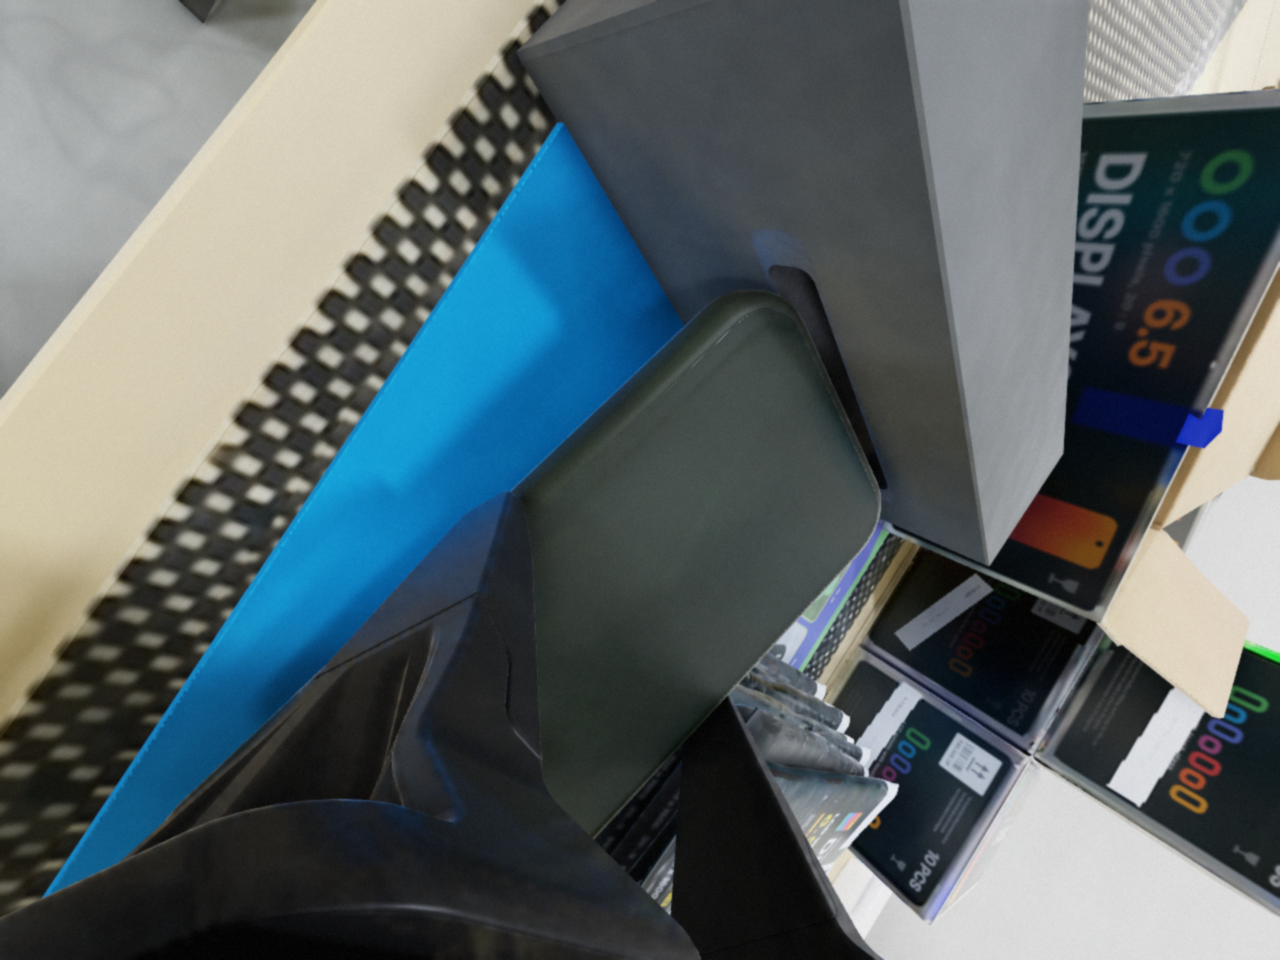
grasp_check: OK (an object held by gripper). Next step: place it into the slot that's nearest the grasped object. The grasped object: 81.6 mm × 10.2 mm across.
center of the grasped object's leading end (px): (834, 406)
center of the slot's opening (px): (838, 398)
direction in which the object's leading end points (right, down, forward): [0.71, -0.69, 0.13]
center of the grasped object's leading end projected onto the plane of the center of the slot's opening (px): (842, 394)
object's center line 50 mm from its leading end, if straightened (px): (708, 575)
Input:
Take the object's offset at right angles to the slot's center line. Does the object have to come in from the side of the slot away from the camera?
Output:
No
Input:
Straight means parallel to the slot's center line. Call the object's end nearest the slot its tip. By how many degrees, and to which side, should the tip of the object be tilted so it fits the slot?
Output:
7° to the left
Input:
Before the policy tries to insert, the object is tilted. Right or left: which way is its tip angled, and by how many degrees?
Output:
Right, 7 degrees
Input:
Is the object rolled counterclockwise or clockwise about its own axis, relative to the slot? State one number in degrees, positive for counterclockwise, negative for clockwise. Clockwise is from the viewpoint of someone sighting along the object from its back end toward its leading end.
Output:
10
